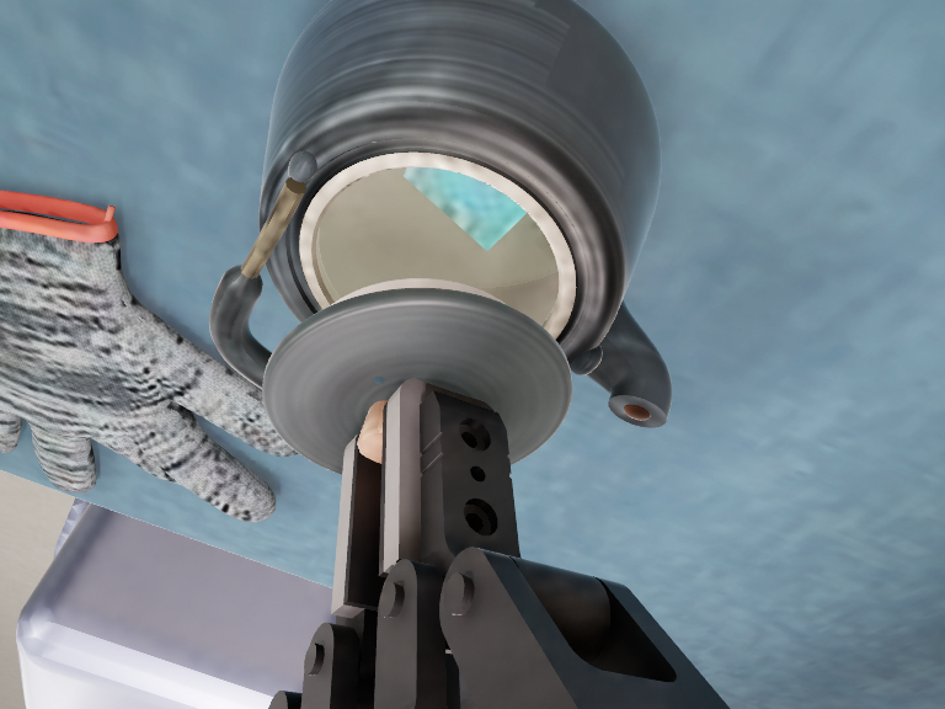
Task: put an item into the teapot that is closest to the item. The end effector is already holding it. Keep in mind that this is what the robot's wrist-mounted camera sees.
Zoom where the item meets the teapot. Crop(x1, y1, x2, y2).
crop(170, 90, 620, 540)
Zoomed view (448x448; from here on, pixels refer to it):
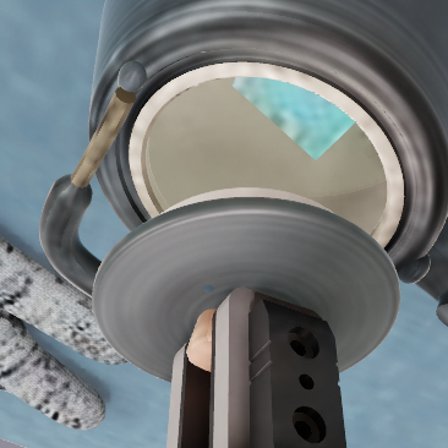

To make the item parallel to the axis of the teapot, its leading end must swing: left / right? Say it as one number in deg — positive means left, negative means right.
-14.5

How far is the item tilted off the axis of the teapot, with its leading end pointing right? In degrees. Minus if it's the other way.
-14.5

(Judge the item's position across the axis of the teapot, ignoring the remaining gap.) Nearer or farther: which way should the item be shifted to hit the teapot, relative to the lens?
Nearer

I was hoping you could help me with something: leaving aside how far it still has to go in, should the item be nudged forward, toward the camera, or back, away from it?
forward

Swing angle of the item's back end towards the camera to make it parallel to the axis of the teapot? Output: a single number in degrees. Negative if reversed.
0.8
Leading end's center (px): (248, 268)
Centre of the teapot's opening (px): (263, 188)
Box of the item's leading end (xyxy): [132, 186, 361, 333]
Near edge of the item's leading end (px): (276, 187)
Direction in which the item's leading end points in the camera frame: [-0.06, -0.76, 0.65]
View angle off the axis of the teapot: 41.3°
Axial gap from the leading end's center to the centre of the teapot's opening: 13 mm
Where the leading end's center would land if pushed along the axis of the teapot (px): (261, 228)
